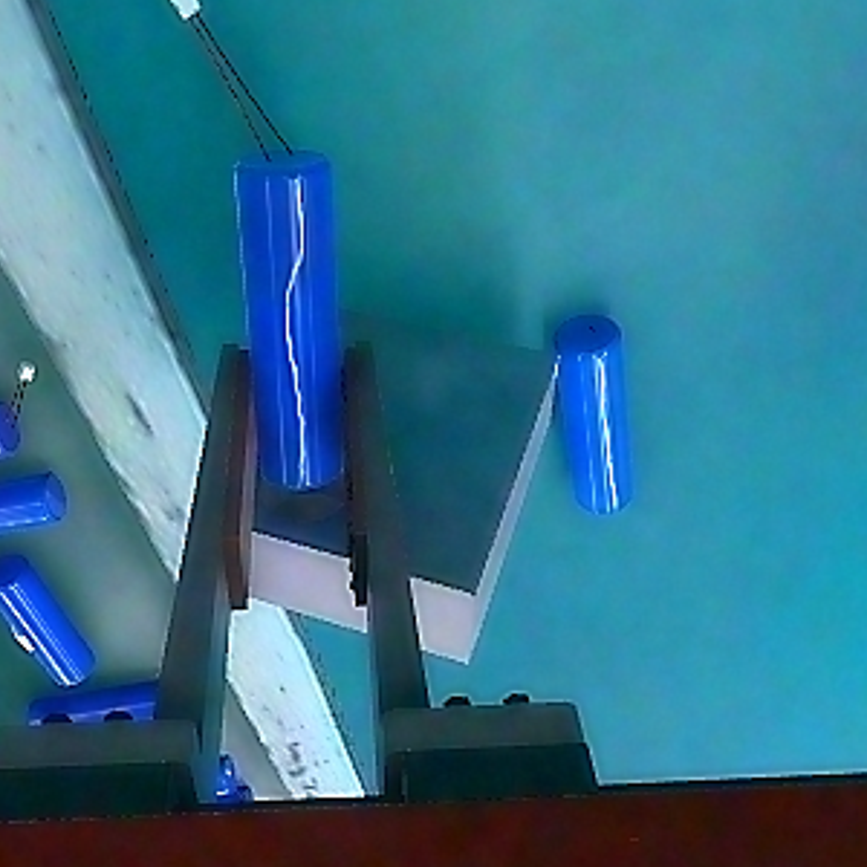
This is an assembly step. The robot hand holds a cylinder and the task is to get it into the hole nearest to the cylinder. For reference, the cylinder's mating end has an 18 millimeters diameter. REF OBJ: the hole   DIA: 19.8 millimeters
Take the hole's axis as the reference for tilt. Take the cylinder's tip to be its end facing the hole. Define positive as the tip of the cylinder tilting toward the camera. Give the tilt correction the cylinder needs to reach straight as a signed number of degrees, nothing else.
-16
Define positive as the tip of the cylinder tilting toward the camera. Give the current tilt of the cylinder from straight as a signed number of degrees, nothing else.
16
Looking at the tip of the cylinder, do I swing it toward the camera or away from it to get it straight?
Away
